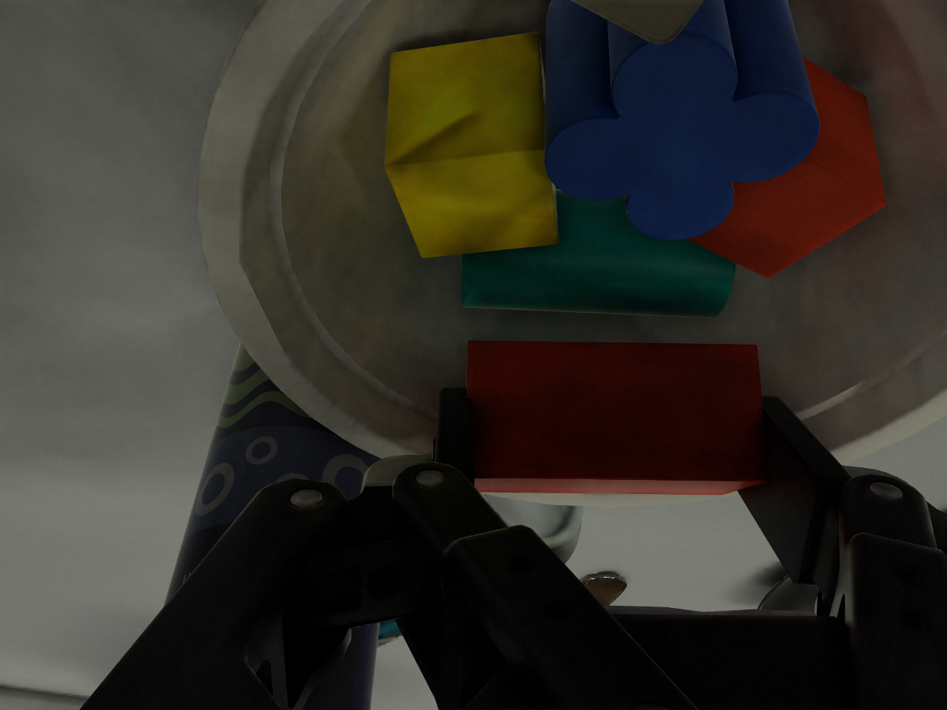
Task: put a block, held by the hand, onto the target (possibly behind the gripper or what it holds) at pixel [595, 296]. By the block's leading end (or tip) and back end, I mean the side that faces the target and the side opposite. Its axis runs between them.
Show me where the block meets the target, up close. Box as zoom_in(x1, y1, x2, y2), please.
zoom_in(370, 110, 860, 600)
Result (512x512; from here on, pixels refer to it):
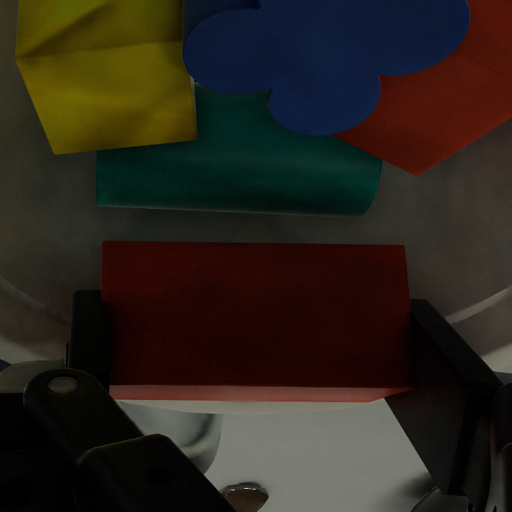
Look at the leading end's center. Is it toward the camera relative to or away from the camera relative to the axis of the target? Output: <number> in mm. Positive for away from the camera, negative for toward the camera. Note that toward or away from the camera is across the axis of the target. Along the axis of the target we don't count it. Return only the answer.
9
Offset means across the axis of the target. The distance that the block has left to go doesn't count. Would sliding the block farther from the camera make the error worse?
Yes
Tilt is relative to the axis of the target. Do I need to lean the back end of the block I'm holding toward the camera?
Yes.
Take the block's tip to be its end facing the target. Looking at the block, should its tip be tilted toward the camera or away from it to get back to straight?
away
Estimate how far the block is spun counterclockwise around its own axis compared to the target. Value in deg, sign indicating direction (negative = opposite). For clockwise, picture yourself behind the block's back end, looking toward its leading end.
0
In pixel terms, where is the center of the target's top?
[235, 194]
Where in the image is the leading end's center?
[241, 261]
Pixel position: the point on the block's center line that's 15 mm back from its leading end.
[243, 330]
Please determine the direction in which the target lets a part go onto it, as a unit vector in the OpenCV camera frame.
[0.03, -0.77, 0.64]
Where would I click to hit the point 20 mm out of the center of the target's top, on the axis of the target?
[242, 267]
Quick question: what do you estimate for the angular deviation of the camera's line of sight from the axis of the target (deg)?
46
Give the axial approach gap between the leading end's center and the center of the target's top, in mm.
11
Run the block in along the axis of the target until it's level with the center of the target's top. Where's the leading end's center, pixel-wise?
[237, 222]
